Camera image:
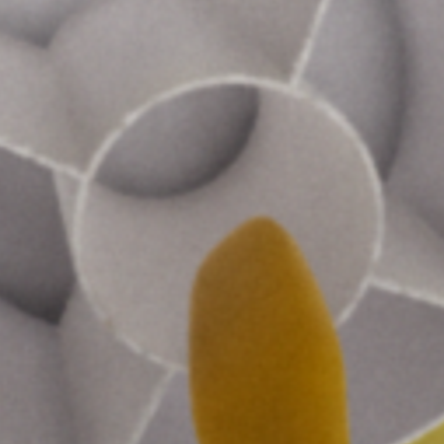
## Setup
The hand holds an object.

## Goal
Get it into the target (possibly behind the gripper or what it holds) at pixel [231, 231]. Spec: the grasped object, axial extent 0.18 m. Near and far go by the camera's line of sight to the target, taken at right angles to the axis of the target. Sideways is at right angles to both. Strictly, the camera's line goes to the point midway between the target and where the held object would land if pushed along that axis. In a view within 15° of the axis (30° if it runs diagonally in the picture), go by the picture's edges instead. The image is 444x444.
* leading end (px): (238, 243)
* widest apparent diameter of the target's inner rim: 299 px
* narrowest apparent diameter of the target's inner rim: 282 px
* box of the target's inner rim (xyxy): [80, 83, 375, 369]
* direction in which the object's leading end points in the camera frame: [-0.15, -0.44, 0.89]
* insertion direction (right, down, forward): [-0.24, -0.34, 0.91]
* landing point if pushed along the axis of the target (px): (230, 230)
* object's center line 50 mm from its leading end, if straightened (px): (303, 359)

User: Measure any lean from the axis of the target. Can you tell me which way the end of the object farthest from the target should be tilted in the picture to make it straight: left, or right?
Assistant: Right

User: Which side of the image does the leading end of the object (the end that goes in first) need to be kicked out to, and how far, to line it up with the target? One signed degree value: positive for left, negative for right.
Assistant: 7°

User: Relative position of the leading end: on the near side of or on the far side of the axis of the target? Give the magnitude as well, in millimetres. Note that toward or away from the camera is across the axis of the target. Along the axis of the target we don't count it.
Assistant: near side, 0.3 mm

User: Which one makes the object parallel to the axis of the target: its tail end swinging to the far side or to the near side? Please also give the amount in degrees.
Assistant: near side, 3°

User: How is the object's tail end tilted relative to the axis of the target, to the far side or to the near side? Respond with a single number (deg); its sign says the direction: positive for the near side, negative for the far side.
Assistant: -3
